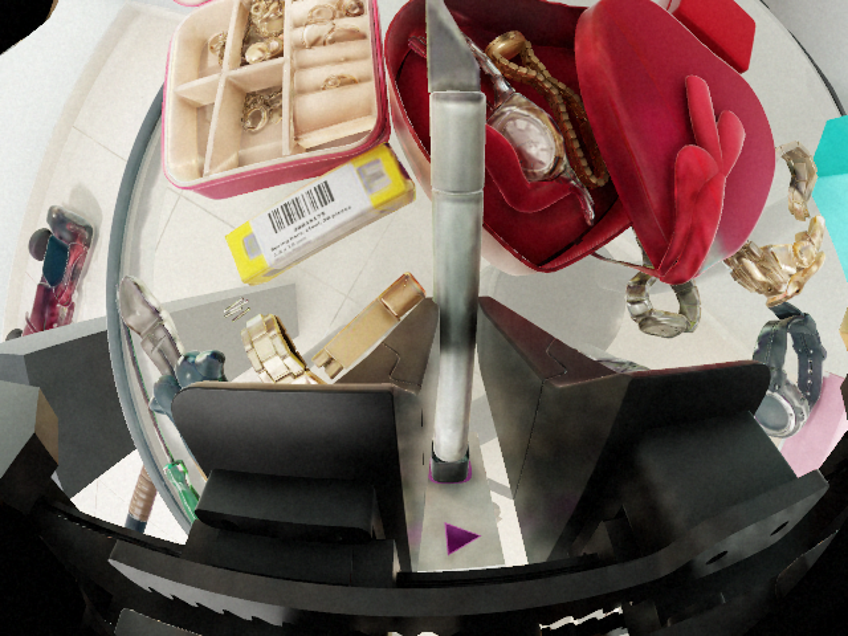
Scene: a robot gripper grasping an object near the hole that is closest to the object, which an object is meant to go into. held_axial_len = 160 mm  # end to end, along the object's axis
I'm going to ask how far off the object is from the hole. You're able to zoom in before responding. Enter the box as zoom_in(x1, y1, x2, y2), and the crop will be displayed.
zoom_in(370, 350, 550, 530)
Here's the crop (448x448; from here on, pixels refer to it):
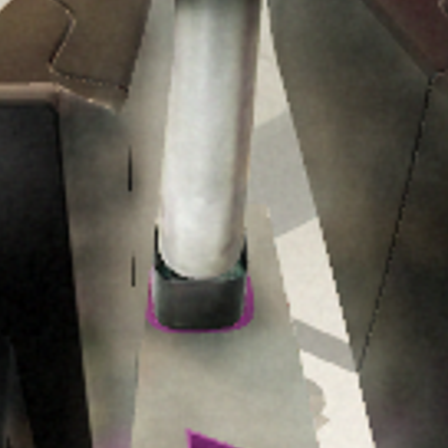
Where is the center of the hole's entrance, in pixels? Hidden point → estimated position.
(198, 294)
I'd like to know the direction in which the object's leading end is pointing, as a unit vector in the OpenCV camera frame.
[0.02, 0.85, 0.53]
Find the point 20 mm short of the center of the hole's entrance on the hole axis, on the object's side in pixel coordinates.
(202, 208)
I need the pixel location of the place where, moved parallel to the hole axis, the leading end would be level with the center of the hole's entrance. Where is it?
(197, 303)
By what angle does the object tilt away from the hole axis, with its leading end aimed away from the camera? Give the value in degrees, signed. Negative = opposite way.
6
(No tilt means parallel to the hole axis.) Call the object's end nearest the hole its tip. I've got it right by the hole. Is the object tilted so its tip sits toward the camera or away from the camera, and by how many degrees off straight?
Tip away from the camera, 6°
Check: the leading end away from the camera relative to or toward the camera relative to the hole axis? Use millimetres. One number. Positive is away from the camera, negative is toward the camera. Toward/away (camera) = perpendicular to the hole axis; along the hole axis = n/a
-2.0
